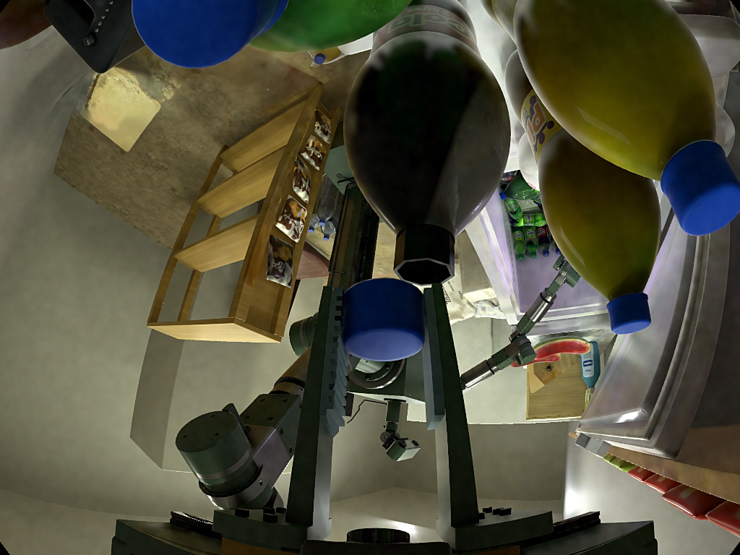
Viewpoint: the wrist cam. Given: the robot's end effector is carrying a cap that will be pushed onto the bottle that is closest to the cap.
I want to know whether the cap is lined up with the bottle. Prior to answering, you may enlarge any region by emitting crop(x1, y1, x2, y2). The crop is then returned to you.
crop(300, 210, 510, 420)
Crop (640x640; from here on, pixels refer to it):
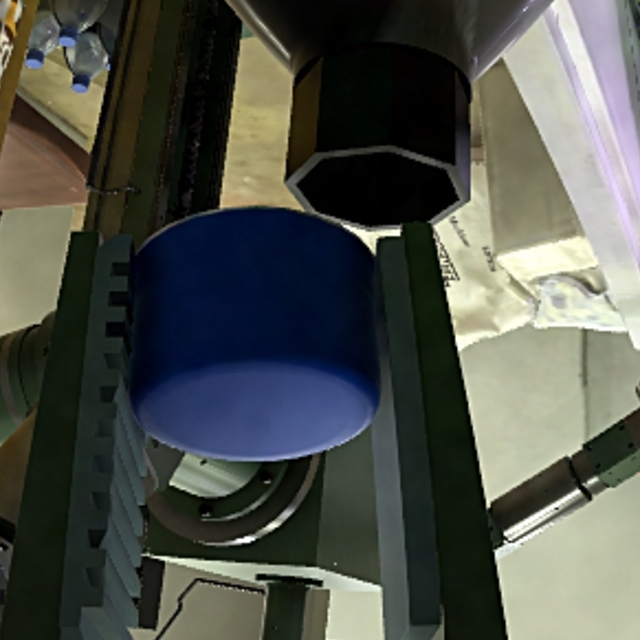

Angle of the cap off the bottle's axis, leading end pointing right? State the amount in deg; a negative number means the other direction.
-7

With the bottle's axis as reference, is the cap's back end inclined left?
no

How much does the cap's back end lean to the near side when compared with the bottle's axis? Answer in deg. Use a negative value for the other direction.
12

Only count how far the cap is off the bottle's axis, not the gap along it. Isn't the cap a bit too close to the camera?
Yes

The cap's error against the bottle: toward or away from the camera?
Toward

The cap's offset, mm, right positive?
-15.2 mm
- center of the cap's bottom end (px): [253, 283]
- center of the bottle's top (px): [378, 192]
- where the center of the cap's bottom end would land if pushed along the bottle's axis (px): [265, 174]
